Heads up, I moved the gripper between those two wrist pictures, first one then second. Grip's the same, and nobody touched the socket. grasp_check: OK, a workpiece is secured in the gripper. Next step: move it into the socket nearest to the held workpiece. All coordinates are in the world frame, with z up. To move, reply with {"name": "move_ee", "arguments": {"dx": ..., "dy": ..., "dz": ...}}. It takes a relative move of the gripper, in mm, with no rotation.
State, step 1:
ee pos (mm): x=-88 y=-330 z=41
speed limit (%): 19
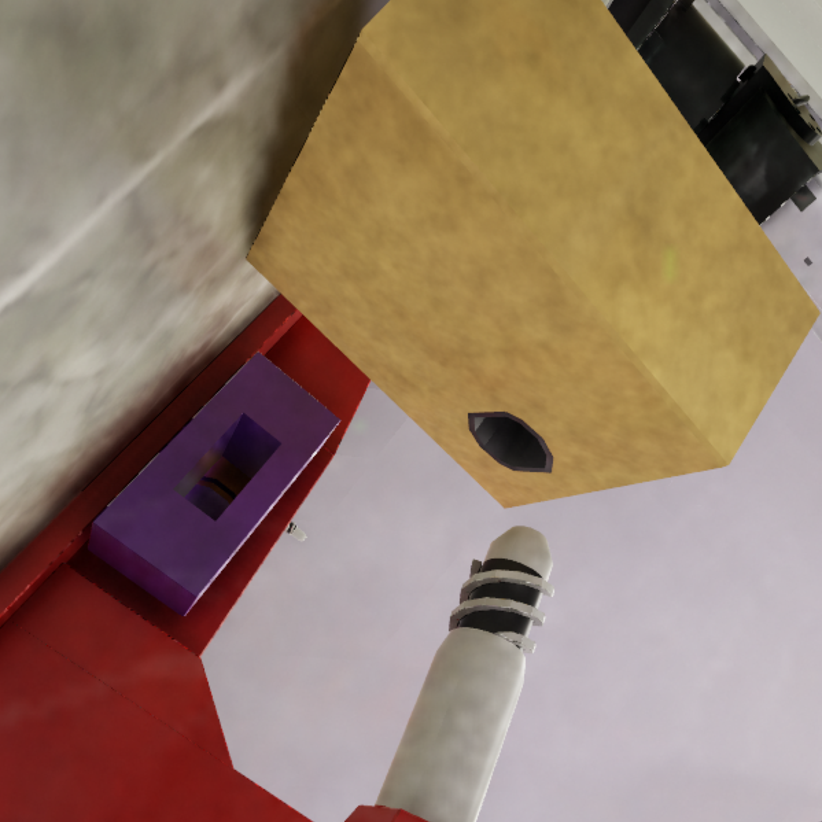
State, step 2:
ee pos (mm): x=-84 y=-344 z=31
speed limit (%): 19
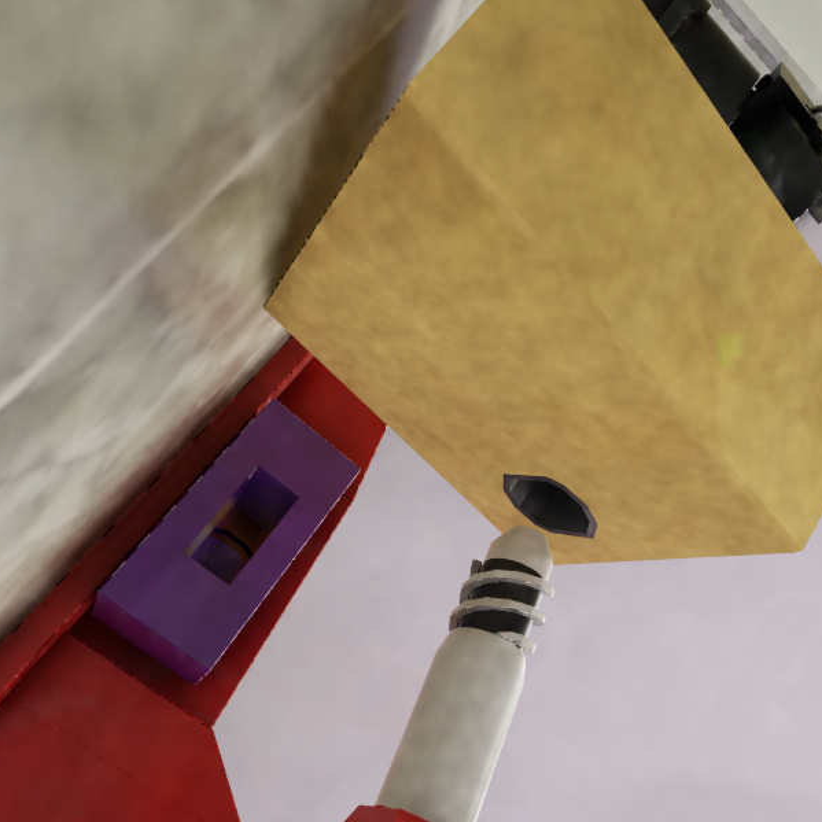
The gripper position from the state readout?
x=-84 y=-344 z=31

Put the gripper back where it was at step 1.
{"name": "move_ee", "arguments": {"dx": -4, "dy": 14, "dz": 10}}
